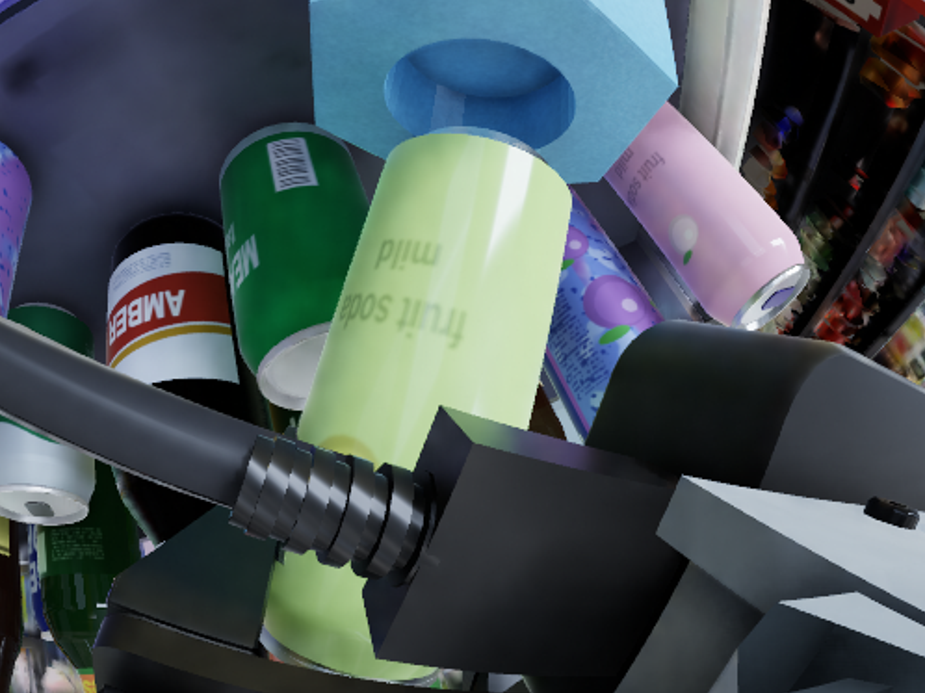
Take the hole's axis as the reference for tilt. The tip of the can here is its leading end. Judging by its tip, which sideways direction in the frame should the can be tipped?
Left
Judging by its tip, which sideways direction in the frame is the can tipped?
Right
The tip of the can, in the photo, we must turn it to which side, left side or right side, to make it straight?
left
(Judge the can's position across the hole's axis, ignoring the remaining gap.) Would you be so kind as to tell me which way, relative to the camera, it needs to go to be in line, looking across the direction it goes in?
Toward the camera
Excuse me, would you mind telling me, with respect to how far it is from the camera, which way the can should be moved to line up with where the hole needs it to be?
Nearer the camera
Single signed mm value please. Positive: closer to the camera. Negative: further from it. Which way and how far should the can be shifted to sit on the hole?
10.7
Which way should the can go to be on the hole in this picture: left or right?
left
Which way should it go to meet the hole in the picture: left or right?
Left
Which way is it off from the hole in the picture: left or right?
Right
